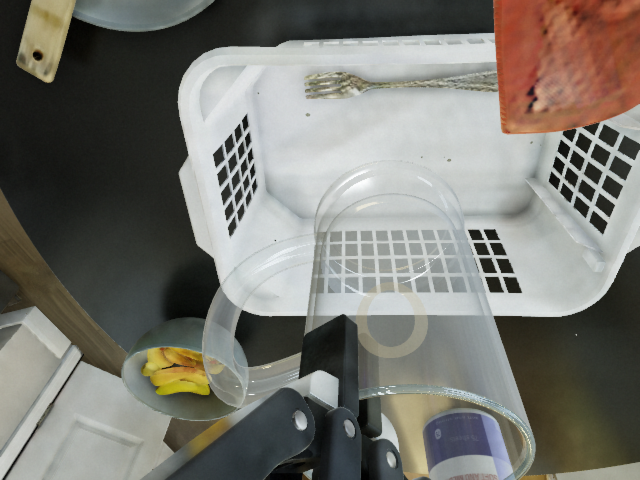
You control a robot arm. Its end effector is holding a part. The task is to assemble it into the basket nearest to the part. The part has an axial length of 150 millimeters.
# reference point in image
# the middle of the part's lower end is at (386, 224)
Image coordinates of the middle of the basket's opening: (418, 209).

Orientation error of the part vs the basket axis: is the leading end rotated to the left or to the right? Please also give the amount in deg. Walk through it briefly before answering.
Leading end at (386, 224)
50 mm back along its center line: (391, 275)
If it were straight, that would be at (393, 274)
The difference has a component of 2.0 px to the left
At about 1.83 px/mm, that's 2.0 / 1.83 = 1.1 mm
Its rear end leans asin(1.1 / 50) = 1° that way, so its leading end points to the right
So: Right, 1 deg
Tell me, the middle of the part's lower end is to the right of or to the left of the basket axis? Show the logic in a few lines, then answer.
Leading end at (386, 224), basket at (418, 209)
Gap along the axis ≈ 2.5 mm
Pushed straight in, it lands at (386, 222)
Its miss has a component of 34.3 px to the left
Scale that way ≈ 1.58 px/mm
Offset = 34.3 / 1.58 = 21.7 mm
So: Left
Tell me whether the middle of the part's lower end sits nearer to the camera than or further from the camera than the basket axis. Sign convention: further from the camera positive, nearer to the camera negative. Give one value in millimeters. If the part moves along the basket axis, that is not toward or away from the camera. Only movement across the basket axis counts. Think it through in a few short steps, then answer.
Leading end at (386, 224), basket at (418, 209)
Gap along the axis ≈ 2.5 mm
Pushed straight in, it lands at (386, 222)
Its miss has a component of 6.2 px further from the camera
Scale that way ≈ 1.29 px/mm
Offset = 6.2 / 1.29 = 4.8 mm
So: 4.8
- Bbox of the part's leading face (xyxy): [315, 158, 460, 277]
